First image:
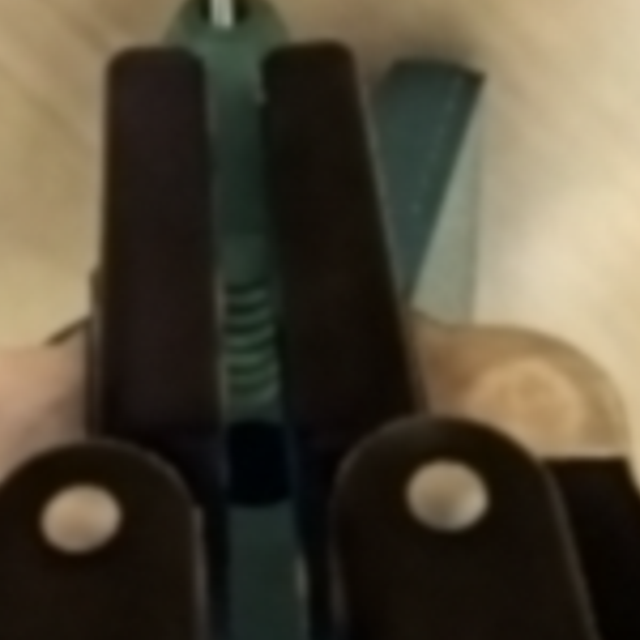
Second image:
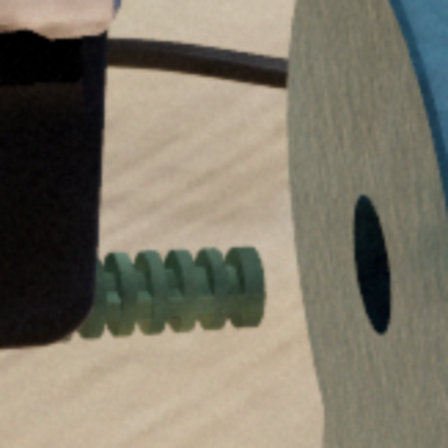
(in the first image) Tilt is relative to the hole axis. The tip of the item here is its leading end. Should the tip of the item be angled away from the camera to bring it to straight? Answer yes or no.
no
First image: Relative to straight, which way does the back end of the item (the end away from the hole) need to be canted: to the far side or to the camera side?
Far side
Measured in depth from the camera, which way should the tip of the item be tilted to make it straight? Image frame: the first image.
Toward the camera
